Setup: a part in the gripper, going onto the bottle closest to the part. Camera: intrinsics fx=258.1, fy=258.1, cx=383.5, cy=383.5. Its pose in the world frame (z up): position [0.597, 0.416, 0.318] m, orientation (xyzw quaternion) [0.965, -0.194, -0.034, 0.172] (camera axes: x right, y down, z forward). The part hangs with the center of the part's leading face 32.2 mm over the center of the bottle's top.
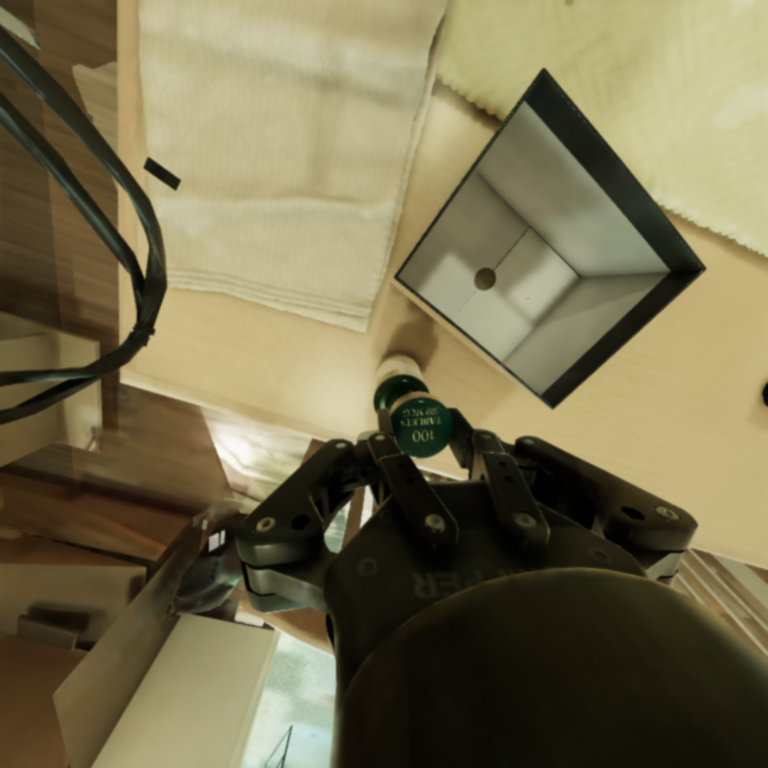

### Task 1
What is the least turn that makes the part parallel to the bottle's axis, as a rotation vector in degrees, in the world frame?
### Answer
[5, -3, 0]

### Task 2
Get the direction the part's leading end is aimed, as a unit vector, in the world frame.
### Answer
[-0.06, -0.09, -0.99]

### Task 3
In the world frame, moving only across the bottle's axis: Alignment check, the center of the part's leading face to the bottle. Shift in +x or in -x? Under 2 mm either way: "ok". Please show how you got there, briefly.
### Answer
Move right ≈ -8.6 mm, along [0.98, -0.18, 0.00]
Move away from the camera ≈ 11.3 mm, along [-0.18, -0.98, 0.00]
x: -8.6 × 0.98 + 11.3 × -0.18 = -10.5 mm
So: -x

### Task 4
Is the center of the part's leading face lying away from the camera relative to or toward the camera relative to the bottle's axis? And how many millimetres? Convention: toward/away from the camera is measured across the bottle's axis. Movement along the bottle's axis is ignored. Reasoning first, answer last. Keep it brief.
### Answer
Leading end at (417, 420), bottle at (404, 415)
Gap along the axis ≈ 32.2 mm
Pushed straight on, it lands at (412, 400)
Its miss has a component of 13.1 px toward the camera
Scale that way ≈ 1.16 px/mm
Offset = 13.1 / 1.16 = 11.3 mm
So: 11.3 mm toward

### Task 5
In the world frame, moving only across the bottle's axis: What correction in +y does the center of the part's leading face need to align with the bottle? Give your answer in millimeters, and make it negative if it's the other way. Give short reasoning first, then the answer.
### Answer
Move right ≈ -8.6 mm, along [0.98, -0.18, 0.00]
Move away from the camera ≈ 11.3 mm, along [-0.18, -0.98, 0.00]
y: -8.6 × -0.18 + 11.3 × -0.98 = -9.5 mm
So: -9.5

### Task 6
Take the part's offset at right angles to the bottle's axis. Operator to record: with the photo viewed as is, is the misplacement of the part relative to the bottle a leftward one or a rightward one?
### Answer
Rightward

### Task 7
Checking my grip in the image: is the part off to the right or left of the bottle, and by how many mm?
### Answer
Right, 8.6 mm

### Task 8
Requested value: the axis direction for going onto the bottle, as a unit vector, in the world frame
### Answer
[0.00, 0.00, -1.00]

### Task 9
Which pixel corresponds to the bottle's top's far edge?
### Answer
(407, 432)

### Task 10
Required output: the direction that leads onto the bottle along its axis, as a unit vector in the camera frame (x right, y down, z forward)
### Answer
[0.00, -0.35, 0.94]

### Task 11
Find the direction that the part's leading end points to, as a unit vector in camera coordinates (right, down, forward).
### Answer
[-0.02, -0.25, 0.97]

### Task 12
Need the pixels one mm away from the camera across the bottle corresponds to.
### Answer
1.1

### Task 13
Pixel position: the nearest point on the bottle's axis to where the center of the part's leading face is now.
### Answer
(407, 437)
